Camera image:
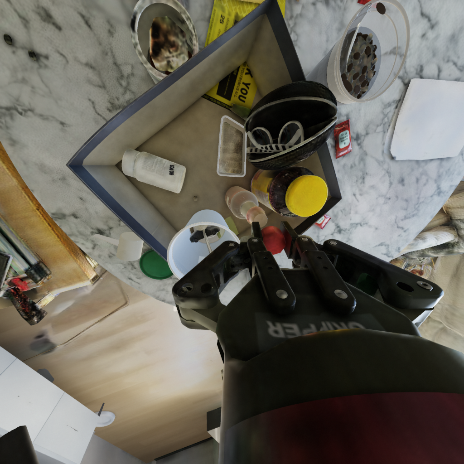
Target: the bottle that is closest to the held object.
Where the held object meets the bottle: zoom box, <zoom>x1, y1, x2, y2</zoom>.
<zoom>210, 180, 310, 280</zoom>
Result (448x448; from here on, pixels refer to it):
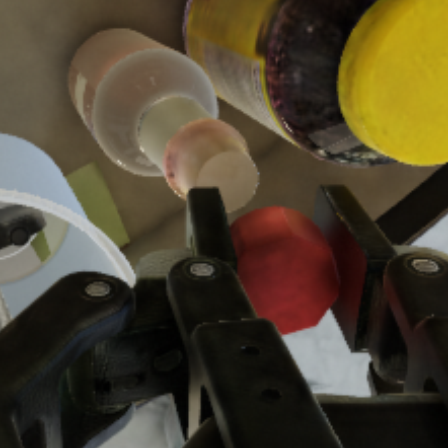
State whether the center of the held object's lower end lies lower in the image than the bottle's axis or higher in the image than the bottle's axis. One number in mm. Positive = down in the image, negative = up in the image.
4.1
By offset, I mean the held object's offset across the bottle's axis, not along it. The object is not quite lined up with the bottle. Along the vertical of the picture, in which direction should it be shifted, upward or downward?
Upward
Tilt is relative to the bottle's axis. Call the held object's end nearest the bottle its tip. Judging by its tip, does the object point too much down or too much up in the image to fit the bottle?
up
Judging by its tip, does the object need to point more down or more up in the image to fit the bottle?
down
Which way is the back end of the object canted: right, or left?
It's canted left.
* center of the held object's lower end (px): [269, 255]
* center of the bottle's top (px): [227, 182]
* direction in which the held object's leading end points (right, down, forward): [0.03, -0.45, 0.89]
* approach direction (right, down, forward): [-0.15, -0.37, 0.92]
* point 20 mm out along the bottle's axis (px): [252, 206]
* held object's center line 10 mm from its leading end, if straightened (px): [286, 274]
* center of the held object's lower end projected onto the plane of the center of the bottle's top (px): [214, 196]
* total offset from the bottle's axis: 5.4 mm
